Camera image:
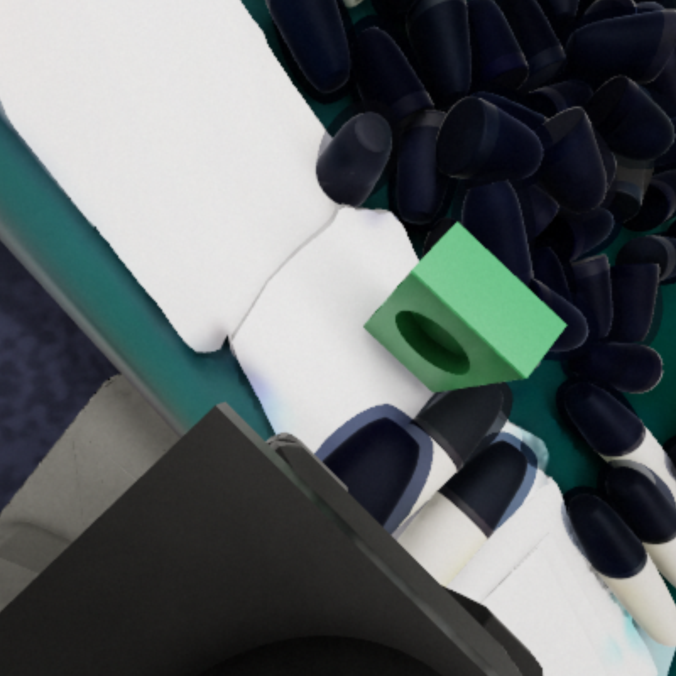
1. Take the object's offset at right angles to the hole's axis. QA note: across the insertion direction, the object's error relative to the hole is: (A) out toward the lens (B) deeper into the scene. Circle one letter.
A
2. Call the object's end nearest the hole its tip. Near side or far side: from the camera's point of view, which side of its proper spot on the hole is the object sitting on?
Near side
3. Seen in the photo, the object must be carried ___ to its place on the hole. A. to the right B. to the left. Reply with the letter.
B
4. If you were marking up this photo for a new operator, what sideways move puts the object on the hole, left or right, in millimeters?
Left, 14.7 mm
